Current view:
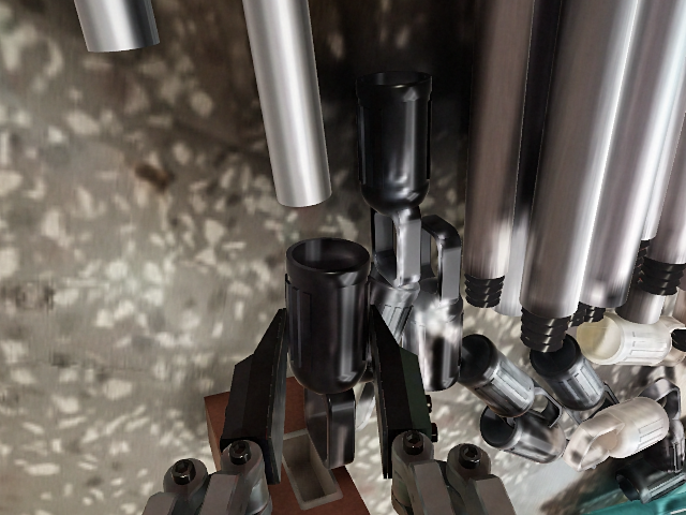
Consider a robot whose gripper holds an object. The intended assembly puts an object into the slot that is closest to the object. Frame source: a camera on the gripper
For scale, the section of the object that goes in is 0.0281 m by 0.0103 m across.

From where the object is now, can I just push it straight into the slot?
No. Move the object 8.3 mm left and 3.3 mm towards the camera. Then slide it straight in.
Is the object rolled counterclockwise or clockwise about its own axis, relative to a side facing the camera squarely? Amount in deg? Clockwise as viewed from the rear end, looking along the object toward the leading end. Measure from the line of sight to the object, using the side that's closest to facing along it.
23° counterclockwise
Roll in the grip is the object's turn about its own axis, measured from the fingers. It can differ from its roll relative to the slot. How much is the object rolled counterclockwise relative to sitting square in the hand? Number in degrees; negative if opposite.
21
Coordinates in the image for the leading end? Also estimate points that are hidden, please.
(328, 449)
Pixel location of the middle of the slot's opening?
(306, 465)
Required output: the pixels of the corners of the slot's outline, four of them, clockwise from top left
(277, 441), (309, 432), (338, 491), (302, 503)
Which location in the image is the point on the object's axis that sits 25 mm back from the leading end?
(329, 397)
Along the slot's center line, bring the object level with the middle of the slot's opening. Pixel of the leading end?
(327, 458)
